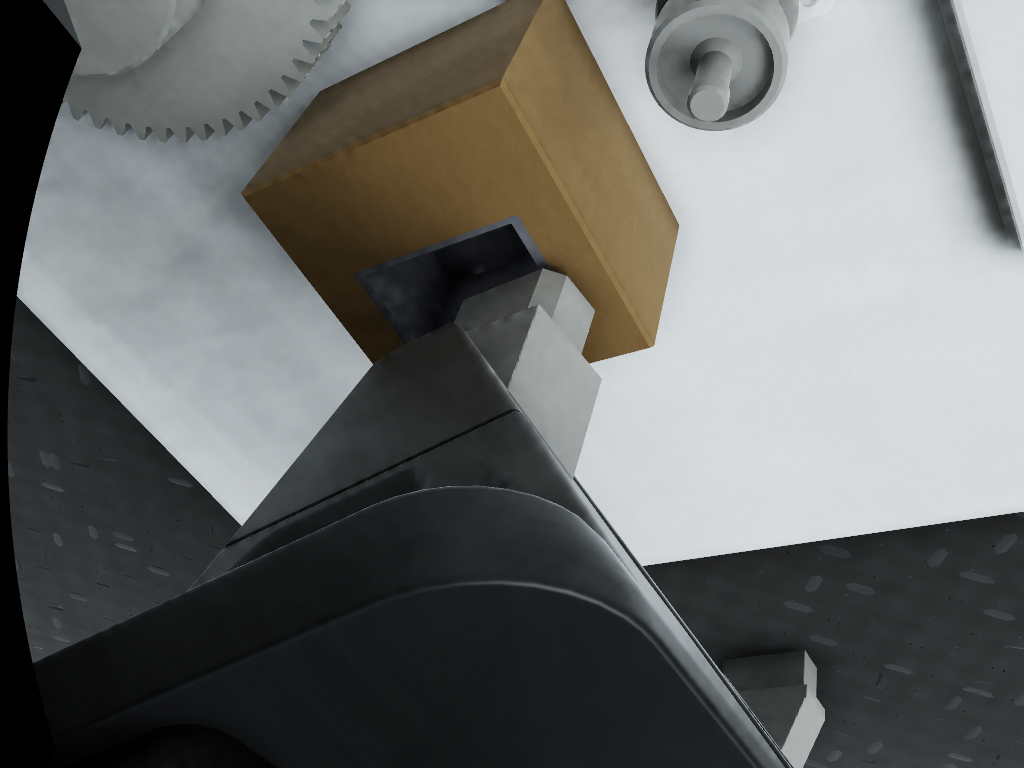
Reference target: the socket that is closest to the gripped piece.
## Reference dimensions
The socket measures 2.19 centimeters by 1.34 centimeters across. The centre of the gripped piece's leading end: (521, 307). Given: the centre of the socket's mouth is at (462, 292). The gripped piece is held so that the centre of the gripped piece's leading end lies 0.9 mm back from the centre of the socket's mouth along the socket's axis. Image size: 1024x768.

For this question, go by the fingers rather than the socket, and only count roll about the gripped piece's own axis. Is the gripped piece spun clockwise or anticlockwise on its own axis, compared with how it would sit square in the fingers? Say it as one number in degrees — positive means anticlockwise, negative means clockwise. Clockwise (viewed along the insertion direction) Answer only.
6
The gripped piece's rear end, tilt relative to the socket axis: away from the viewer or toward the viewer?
away
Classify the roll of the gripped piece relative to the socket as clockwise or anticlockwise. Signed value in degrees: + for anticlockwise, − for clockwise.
7
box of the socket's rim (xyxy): [363, 223, 564, 352]
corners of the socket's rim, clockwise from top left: (363, 275), (511, 223), (564, 310), (420, 352)
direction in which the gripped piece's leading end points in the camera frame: [0.27, -0.72, 0.64]
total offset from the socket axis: 7.7 mm
